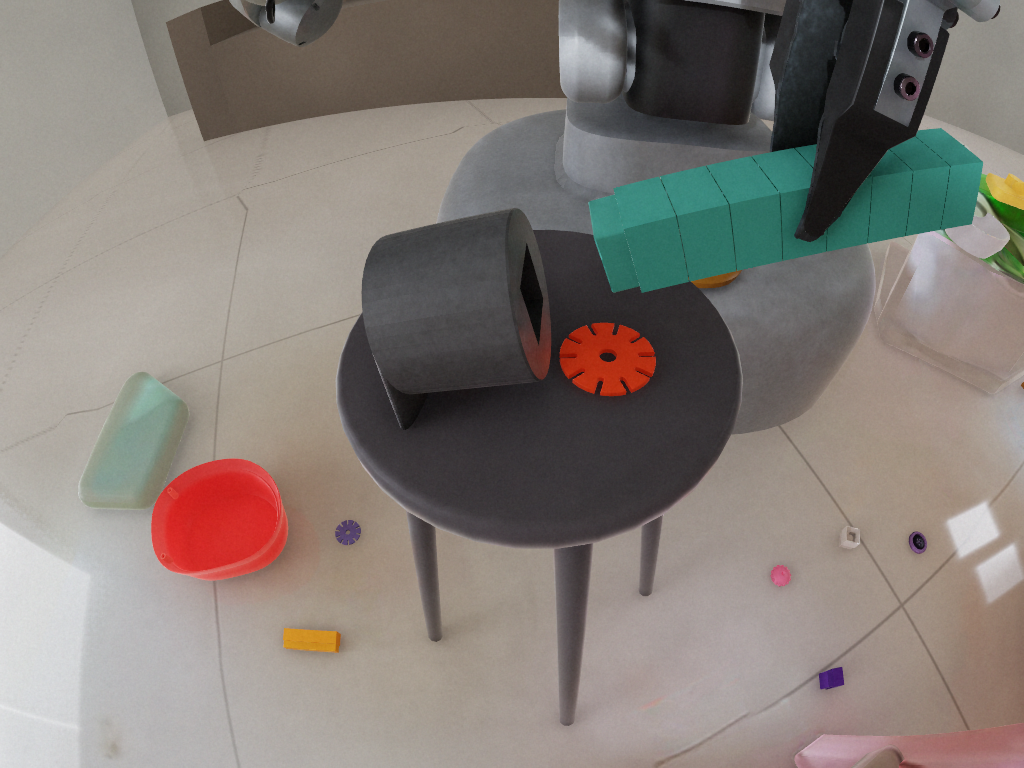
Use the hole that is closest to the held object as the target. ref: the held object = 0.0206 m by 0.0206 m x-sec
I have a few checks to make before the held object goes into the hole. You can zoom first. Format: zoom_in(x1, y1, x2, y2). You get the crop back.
zoom_in(480, 20, 960, 500)
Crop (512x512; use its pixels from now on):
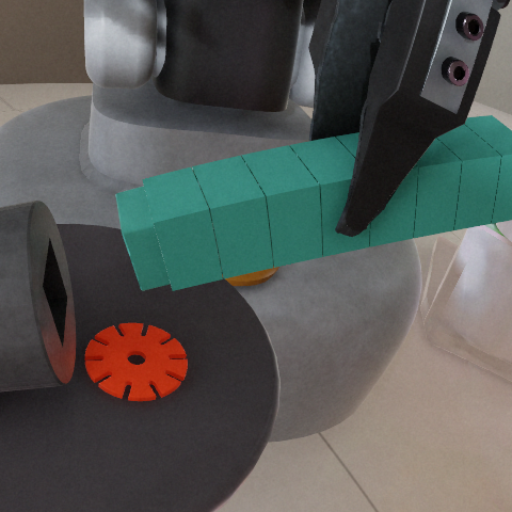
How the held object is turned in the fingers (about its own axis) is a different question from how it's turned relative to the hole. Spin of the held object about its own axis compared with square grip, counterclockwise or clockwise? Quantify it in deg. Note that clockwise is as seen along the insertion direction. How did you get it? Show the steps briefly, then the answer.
Across its leading end, its midline runs from [117, 211] to [137, 269]
Square in the fingers, that would run from [117, 209] to [138, 272]
So it's rolled about 7° counterclockwise
Answer: counterclockwise, 7 degrees
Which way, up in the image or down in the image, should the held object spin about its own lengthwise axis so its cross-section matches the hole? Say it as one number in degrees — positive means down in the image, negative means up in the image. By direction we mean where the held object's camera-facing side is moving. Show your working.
Across its leading end, its midline runs from [117, 211] to [137, 269]
Matched to the hole, that would run from [117, 210] to [137, 270]
So it's rolled about 2° down in the image
Answer: -2
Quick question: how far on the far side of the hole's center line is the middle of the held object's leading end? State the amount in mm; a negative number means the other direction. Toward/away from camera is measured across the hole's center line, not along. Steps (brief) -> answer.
Leading end at [128, 241], hole at [56, 292]
Gap along the axis ≈ 21.0 mm
Pushed straight in, it lands at [46, 253]
Its miss has a component of 4.2 px toward the camera
Scale that way ≈ 0.79 px/mm
Offset = 4.2 / 0.79 = 5.3 mm
Answer: -5.3
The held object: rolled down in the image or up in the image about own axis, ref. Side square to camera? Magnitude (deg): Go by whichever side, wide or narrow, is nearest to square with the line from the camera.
down, 35 degrees
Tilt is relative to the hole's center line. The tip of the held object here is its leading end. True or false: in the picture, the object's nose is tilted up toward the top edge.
False
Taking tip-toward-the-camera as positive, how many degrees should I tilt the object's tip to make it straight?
2 degrees
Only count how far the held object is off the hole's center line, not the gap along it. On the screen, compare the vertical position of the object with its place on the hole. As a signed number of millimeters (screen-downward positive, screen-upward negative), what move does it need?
+10.3 mm
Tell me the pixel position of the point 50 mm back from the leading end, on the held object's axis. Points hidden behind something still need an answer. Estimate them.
[319, 197]
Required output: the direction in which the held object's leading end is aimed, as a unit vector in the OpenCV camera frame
[-0.93, 0.21, 0.31]
